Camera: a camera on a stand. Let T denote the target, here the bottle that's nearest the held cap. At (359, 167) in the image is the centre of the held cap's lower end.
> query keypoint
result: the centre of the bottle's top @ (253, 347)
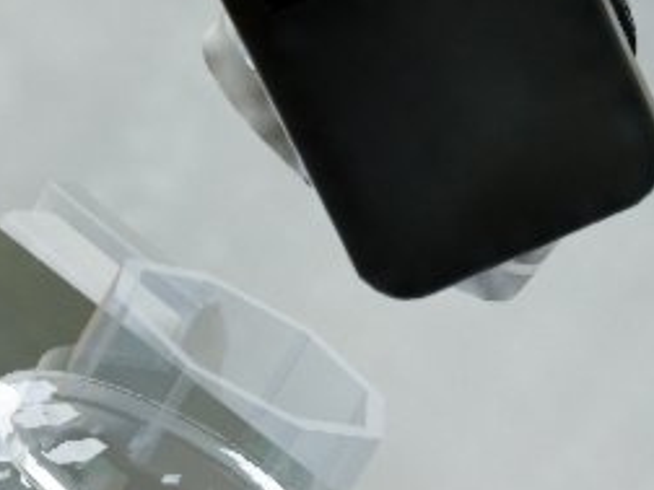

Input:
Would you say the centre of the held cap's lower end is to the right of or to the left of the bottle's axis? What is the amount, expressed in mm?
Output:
Left, 0.1 mm

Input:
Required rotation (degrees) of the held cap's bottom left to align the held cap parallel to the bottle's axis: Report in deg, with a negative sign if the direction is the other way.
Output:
-9

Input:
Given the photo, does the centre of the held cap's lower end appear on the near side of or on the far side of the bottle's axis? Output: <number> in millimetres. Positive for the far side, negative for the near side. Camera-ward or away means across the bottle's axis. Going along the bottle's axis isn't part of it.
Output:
-0.2

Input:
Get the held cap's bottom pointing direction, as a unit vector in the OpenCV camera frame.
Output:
[-0.65, 0.73, 0.24]

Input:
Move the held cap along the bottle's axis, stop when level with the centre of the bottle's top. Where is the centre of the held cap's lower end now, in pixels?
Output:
(252, 348)

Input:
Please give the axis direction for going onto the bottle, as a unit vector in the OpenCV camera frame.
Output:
[-0.52, 0.81, 0.27]
